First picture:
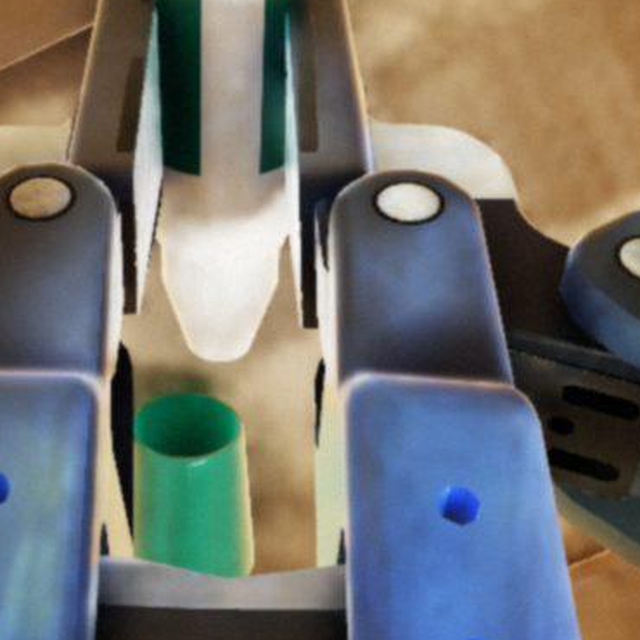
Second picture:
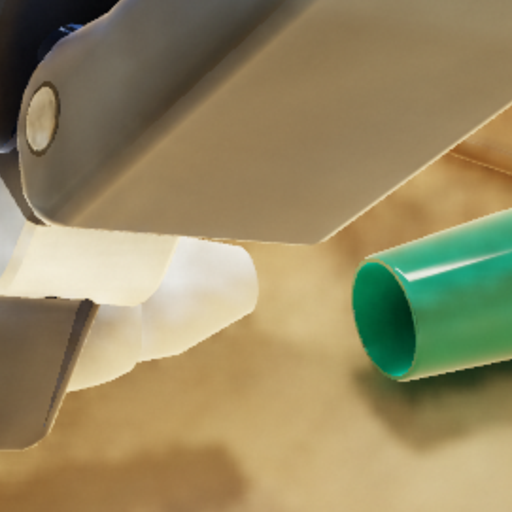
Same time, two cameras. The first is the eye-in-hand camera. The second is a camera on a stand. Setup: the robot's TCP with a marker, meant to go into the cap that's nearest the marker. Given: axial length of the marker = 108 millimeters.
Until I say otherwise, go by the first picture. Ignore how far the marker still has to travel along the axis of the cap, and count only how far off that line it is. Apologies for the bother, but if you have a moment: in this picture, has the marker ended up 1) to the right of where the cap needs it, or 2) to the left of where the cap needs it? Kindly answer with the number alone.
1
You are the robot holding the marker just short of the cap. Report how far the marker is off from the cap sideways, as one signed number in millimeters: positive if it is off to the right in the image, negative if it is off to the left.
+5 mm
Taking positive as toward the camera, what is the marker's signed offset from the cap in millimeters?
+8 mm
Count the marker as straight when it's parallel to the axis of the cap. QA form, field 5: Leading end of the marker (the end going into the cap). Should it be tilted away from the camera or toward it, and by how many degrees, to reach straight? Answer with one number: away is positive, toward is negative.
-4°
